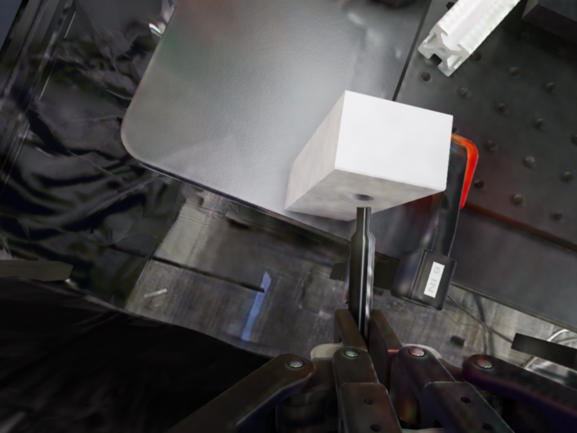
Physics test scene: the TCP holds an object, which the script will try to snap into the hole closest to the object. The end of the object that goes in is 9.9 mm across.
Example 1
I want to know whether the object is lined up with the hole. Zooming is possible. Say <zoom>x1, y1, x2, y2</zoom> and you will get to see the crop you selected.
<zoom>320, 190, 420, 290</zoom>
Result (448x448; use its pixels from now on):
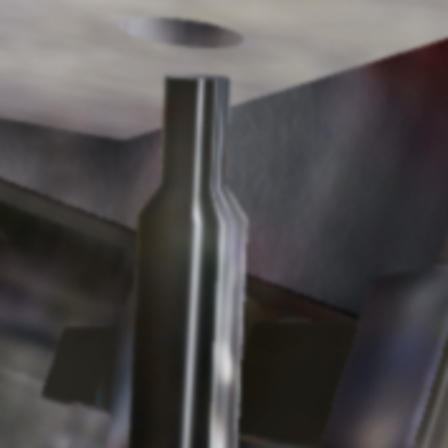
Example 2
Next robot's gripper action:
Swing the object's back end 5.1 degrees left and 15.3 degrees closer to the camera, pivoting on its leading end. Shift the object 2.0 mm left. Then slide it straight in.
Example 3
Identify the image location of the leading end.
(197, 76)
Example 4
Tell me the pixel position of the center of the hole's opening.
(180, 33)
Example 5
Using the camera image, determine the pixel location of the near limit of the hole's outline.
(182, 19)
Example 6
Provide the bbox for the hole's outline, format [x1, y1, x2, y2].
[118, 17, 244, 47]
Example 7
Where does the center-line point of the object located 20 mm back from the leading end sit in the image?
(188, 290)
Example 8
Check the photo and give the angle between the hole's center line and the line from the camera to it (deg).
77.5
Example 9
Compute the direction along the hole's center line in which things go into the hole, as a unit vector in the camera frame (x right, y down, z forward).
[0.15, -0.98, 0.14]
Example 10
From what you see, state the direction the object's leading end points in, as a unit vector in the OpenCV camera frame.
[0.02, -0.99, -0.10]
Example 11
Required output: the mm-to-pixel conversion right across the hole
10.9
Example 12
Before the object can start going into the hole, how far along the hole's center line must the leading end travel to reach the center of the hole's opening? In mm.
4.0 mm
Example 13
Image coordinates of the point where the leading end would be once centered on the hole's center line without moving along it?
(175, 75)
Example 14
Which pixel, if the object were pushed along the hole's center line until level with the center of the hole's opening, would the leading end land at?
(202, 34)
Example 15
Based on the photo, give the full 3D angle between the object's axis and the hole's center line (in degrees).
16.1
